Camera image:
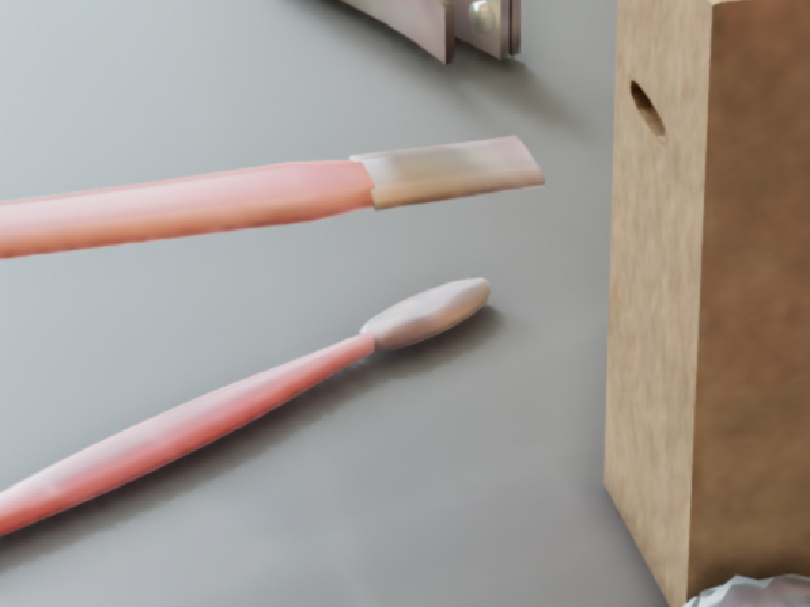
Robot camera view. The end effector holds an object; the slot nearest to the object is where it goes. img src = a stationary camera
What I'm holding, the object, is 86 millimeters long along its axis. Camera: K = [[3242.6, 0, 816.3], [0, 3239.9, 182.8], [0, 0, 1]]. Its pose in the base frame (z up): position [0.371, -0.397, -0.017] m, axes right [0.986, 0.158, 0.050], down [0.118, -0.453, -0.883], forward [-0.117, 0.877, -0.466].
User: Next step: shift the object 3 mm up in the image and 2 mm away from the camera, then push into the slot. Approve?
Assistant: Yes. It's already straight, so go ahead.

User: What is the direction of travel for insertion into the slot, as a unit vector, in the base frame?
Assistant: [0.87, 0.49, 0.00]

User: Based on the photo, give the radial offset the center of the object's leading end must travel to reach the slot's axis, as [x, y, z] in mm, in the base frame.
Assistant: [-1.6, 2.9, 1.7]
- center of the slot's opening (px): (647, 110)
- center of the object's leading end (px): (530, 160)
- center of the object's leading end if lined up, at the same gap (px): (519, 125)
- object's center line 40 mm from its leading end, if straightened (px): (51, 218)
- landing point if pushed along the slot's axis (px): (658, 145)
